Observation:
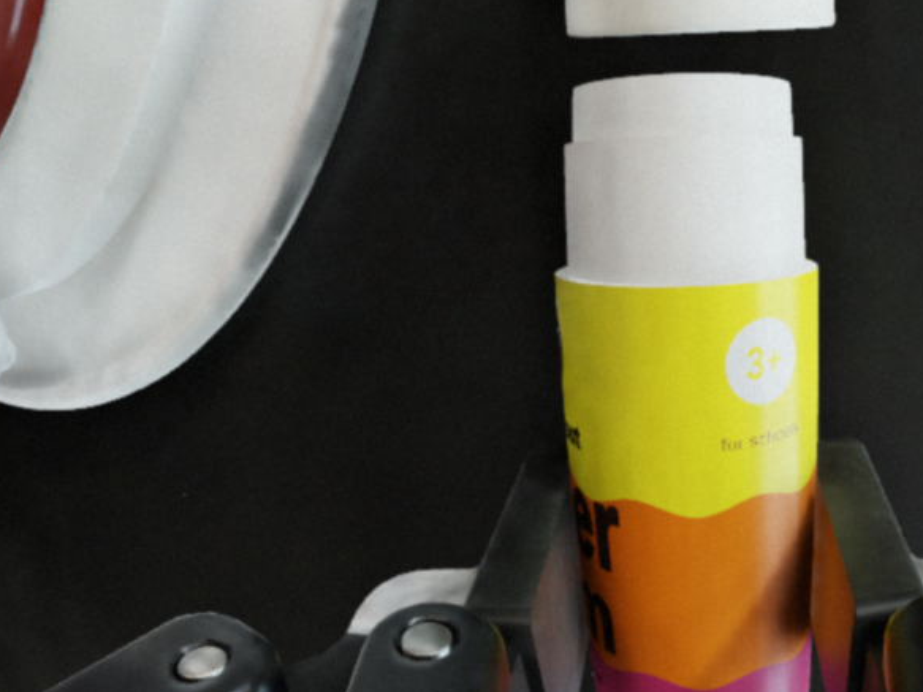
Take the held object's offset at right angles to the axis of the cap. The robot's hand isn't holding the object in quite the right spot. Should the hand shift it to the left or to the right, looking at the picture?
It should shift it to the right.
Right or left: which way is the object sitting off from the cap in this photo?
left
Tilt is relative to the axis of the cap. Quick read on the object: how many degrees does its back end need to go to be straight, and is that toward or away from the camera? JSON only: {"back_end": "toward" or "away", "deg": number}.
{"back_end": "away", "deg": 13}
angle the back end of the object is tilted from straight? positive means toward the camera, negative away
+13°
